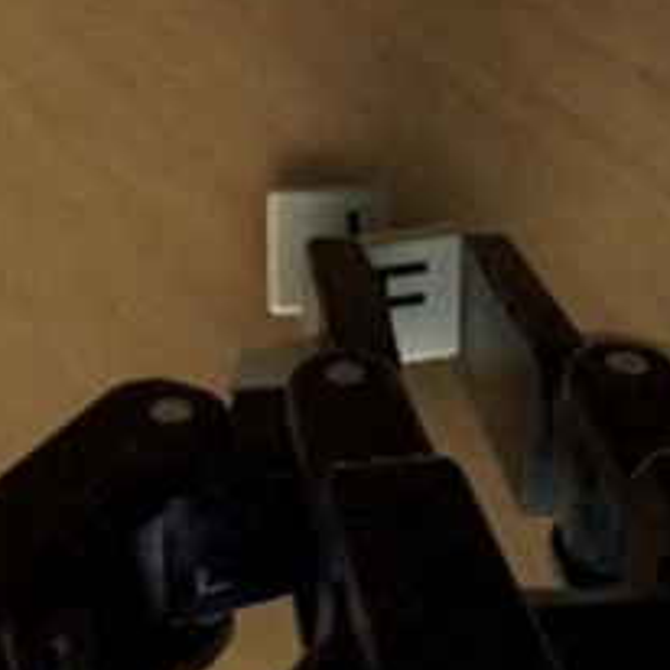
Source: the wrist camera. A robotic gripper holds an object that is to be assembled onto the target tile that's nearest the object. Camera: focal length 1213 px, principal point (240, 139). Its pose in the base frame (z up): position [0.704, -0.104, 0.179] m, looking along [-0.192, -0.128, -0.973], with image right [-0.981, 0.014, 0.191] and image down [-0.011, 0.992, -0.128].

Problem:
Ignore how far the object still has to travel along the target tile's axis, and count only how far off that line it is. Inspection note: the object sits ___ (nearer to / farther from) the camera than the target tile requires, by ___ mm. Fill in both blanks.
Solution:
Farther from, 7.2 mm
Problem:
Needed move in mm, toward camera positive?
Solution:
7.2 mm
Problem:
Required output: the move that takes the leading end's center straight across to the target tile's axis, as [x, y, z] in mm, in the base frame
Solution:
[7.6, -6.4, 0.0]
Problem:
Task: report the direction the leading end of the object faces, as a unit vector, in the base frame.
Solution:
[-0.12, -0.35, -0.93]
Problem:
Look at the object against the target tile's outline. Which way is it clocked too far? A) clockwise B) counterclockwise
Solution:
B
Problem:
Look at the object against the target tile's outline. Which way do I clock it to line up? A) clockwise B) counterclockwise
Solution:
A
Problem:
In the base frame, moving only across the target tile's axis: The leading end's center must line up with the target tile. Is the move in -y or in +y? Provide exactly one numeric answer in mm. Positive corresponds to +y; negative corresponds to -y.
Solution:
-6.4
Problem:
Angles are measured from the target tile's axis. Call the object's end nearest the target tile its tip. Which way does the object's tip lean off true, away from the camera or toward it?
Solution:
Away
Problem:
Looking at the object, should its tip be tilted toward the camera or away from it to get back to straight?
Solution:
toward
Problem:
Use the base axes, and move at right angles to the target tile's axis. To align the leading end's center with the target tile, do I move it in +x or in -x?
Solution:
+x
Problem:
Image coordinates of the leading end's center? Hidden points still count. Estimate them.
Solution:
(399, 291)
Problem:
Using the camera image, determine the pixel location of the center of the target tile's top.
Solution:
(333, 248)
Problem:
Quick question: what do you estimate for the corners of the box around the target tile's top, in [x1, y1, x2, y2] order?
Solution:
[270, 185, 396, 314]
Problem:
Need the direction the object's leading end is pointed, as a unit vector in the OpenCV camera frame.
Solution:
[-0.06, -0.23, 0.97]
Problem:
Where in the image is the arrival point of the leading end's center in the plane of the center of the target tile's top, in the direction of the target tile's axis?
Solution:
(384, 291)
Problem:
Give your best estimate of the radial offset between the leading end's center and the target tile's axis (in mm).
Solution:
10.0
